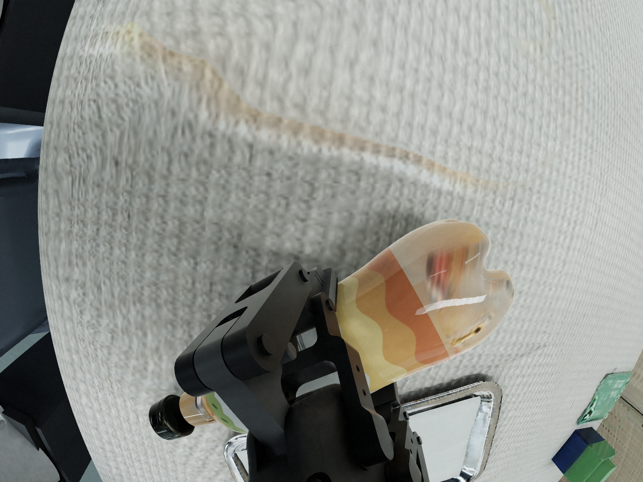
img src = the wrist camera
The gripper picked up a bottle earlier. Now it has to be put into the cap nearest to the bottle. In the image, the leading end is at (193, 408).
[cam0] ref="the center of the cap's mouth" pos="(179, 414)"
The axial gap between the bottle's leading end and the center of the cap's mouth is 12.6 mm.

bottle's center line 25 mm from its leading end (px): (218, 399)
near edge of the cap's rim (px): (167, 419)
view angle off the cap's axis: 49 degrees
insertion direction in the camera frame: [-0.85, 0.52, 0.04]
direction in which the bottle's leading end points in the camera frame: [-0.85, 0.51, 0.15]
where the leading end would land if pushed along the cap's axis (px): (181, 414)
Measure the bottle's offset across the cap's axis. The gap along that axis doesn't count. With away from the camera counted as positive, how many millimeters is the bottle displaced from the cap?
1.9 mm
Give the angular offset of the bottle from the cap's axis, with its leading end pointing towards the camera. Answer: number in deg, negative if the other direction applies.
-6
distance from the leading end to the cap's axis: 1.9 mm
